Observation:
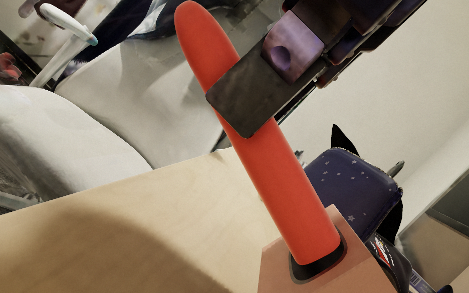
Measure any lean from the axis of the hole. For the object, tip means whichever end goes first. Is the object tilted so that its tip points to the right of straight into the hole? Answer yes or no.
no
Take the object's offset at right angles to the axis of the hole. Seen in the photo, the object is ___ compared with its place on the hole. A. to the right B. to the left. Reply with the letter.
A
